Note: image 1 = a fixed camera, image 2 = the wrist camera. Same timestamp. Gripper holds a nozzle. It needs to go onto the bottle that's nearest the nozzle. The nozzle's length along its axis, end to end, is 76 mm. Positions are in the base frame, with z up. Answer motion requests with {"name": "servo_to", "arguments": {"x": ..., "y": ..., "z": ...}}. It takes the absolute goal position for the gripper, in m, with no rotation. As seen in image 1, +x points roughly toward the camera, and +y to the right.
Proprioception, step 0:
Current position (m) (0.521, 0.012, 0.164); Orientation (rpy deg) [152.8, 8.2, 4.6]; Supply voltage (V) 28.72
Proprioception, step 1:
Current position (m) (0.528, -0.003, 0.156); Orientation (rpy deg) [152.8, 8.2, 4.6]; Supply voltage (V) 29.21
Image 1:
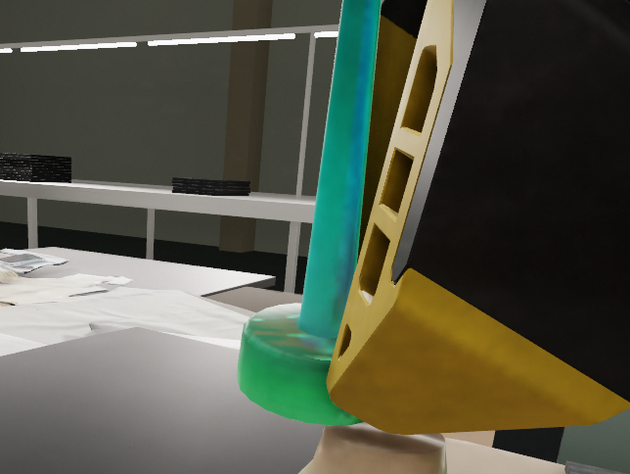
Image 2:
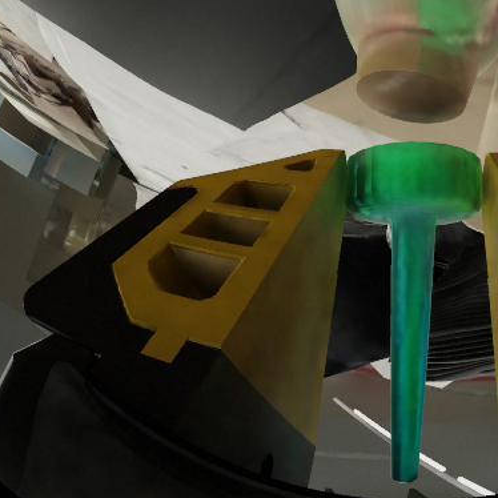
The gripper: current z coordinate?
0.156

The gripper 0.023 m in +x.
{"name": "servo_to", "arguments": {"x": 0.551, "y": -0.003, "z": 0.156}}

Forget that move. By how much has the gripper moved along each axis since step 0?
(0.007, -0.015, -0.008)
